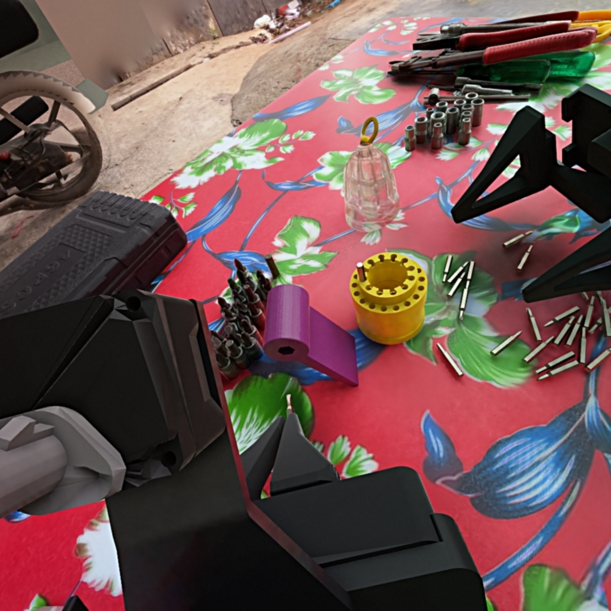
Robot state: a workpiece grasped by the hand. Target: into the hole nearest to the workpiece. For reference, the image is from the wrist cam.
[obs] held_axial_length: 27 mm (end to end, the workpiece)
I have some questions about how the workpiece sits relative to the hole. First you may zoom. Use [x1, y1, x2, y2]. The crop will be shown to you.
[220, 320, 330, 430]
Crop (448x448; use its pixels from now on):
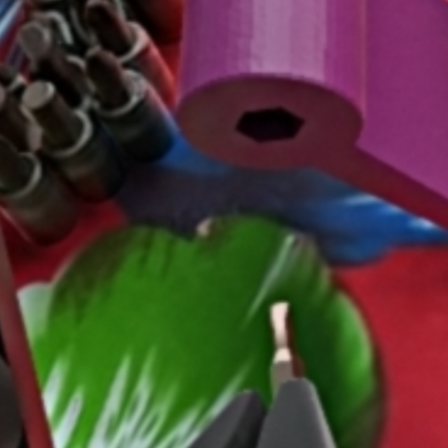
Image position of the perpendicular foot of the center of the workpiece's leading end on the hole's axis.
x=262, y=294
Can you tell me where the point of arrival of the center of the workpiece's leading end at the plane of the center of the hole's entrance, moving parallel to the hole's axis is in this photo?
x=284, y=136
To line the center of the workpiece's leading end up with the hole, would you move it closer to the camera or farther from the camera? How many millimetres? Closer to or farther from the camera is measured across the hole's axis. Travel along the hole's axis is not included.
Closer, 3.1 mm
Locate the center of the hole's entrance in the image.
x=269, y=125
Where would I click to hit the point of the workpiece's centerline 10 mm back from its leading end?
x=287, y=374
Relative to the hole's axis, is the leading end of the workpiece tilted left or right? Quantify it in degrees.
Left, 8°
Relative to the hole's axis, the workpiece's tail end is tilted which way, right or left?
Right
